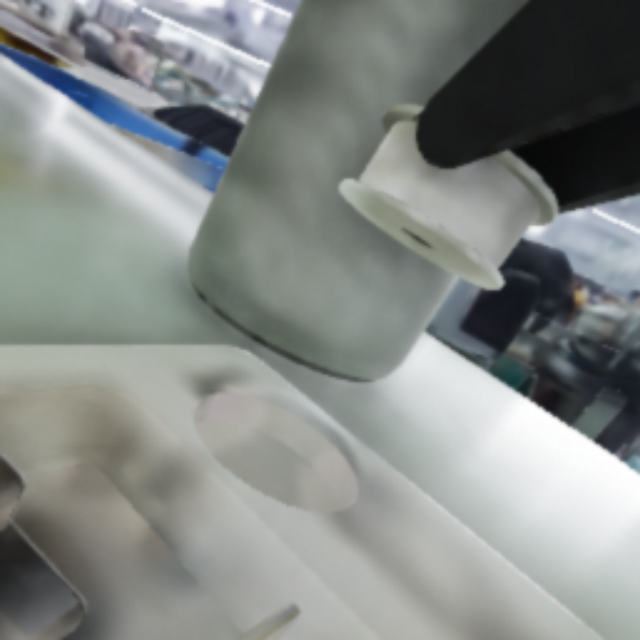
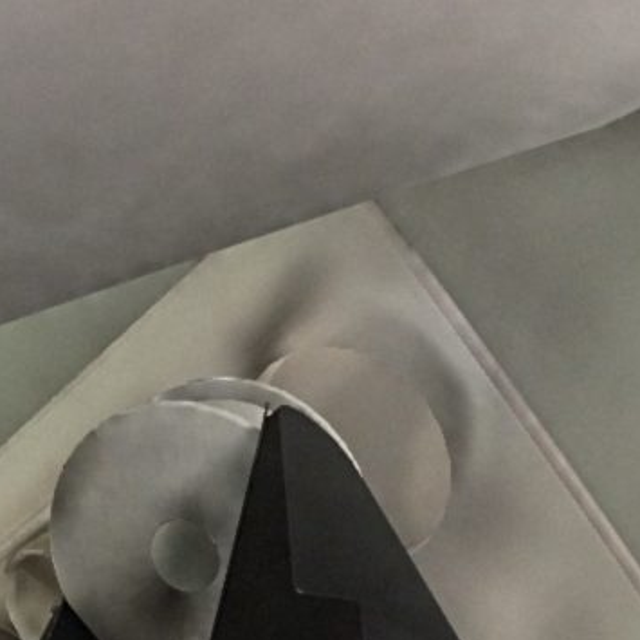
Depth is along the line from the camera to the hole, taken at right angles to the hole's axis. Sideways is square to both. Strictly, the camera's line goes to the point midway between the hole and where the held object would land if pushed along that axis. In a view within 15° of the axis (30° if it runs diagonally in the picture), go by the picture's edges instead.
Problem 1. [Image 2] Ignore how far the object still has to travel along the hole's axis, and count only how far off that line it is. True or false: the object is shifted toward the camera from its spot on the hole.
True
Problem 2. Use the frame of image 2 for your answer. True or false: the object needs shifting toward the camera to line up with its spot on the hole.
False
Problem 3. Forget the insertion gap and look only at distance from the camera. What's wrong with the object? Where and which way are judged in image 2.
Too close to the camera.
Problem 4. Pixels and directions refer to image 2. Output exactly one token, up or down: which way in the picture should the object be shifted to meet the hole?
down
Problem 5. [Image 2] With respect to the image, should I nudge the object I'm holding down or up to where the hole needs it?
down
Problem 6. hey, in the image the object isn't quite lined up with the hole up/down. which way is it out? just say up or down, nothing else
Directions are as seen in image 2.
up
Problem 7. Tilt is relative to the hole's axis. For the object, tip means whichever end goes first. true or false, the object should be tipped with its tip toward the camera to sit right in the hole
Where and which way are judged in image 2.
true
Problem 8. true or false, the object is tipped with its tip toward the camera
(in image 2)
false
